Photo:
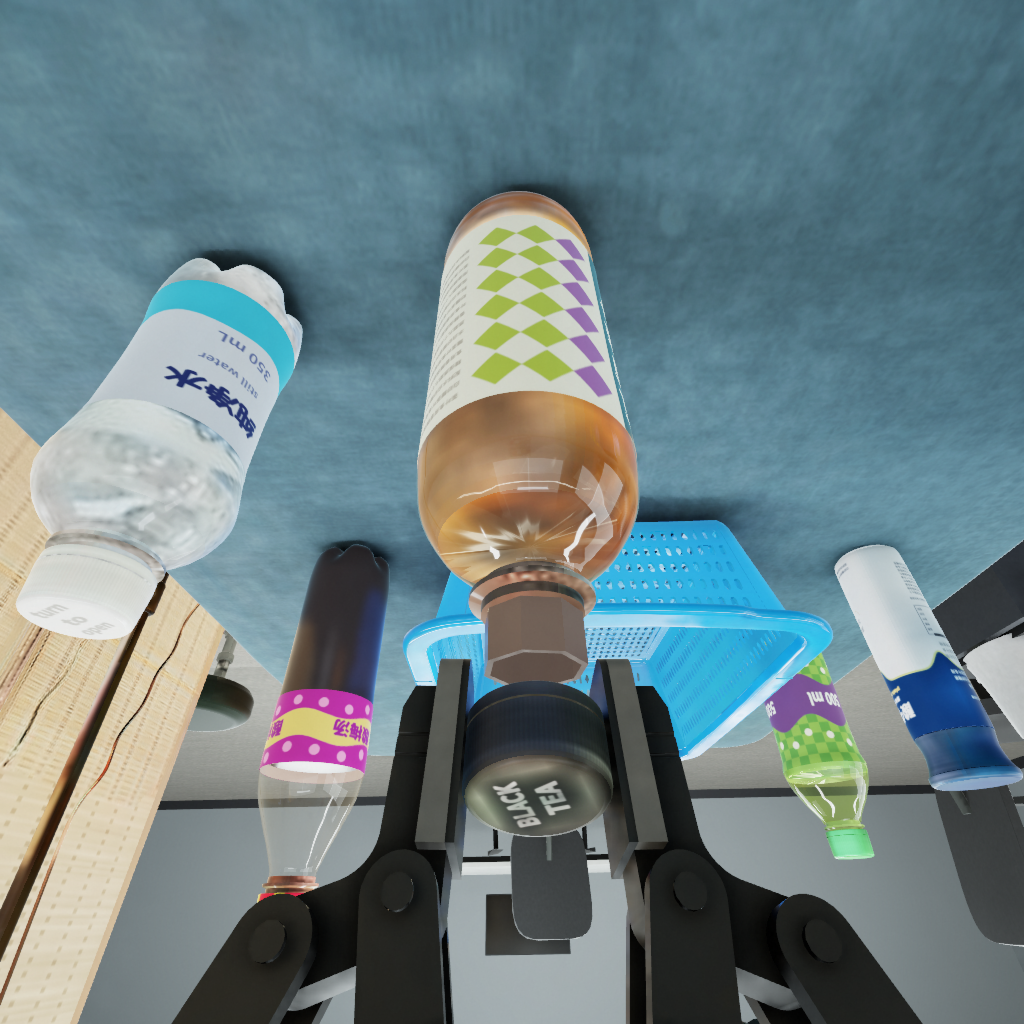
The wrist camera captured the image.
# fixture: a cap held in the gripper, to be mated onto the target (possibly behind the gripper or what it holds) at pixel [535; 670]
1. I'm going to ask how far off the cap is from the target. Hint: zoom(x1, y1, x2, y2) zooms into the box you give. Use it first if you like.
zoom(420, 600, 660, 840)
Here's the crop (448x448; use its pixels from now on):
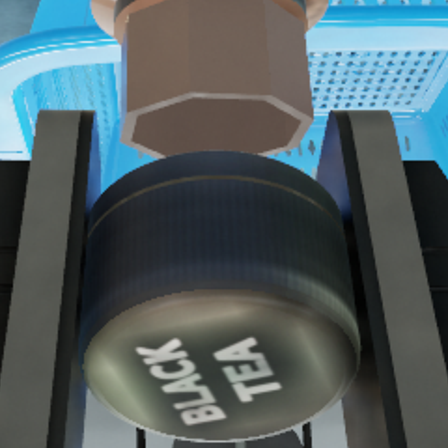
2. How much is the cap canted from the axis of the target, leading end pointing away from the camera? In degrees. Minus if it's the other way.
+20
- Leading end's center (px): (214, 235)
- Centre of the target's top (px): (214, 131)
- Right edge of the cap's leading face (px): (343, 231)
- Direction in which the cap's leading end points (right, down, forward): [0.00, -0.53, 0.85]
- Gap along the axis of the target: 12.5 mm
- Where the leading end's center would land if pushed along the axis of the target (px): (209, 130)
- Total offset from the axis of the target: 0.6 mm
